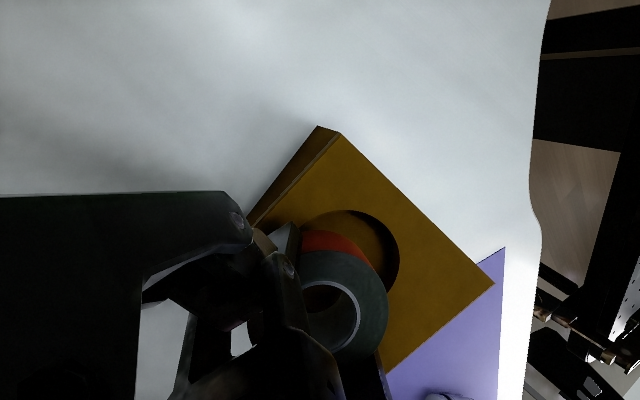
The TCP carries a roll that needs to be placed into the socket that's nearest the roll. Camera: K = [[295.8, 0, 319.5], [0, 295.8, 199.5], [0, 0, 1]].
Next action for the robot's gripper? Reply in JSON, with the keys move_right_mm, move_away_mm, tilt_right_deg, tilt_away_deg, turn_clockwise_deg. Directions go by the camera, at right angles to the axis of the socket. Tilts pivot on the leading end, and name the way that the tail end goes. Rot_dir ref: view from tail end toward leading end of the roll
{"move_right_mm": 13.0, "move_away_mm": -5.9, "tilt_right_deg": -7, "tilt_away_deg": 4, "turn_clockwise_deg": 0}
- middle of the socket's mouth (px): x=341, y=265
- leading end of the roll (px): x=313, y=285
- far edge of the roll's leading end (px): x=318, y=338
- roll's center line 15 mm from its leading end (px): x=317, y=303
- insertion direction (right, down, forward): [-0.01, -0.26, 0.97]
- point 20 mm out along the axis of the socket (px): x=345, y=289
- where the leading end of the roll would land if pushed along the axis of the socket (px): x=313, y=279
